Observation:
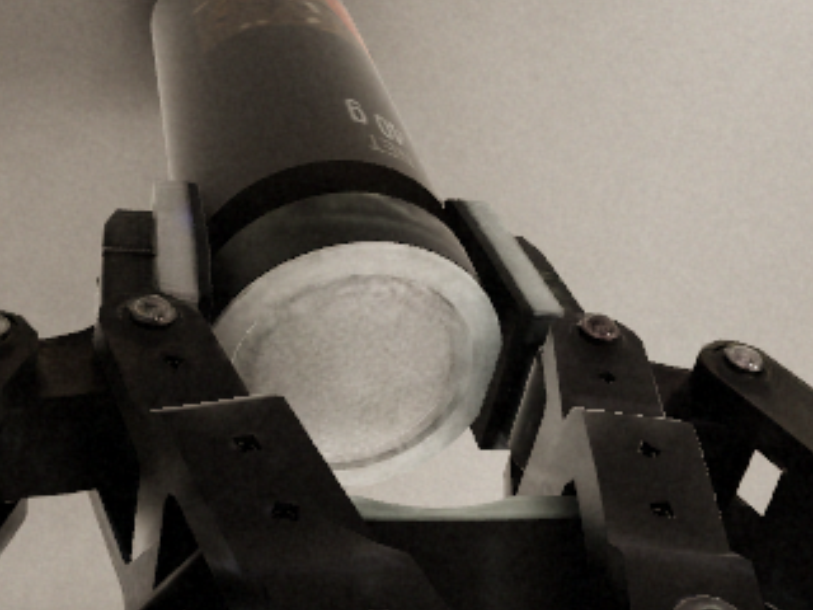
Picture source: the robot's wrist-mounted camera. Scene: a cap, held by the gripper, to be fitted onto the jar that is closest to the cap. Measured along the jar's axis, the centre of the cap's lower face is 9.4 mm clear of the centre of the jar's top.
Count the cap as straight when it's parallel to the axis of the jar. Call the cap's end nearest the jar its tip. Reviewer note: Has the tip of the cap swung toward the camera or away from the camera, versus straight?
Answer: The tip has swung 4° away from the camera.
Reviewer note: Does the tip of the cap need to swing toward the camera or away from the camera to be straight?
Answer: The tip needs to swing 4° toward the camera.
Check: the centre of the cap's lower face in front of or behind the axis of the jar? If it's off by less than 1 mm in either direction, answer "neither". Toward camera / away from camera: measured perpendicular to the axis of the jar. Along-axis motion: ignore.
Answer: neither
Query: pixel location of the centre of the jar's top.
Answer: (323, 279)
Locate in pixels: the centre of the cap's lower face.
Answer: (334, 320)
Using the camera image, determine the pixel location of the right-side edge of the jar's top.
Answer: (457, 238)
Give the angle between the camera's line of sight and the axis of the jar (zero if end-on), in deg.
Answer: 39
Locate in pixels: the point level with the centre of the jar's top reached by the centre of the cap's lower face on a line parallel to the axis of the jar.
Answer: (322, 279)
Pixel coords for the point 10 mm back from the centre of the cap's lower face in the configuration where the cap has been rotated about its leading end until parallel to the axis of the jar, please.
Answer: (347, 369)
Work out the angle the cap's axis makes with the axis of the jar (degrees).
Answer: 4
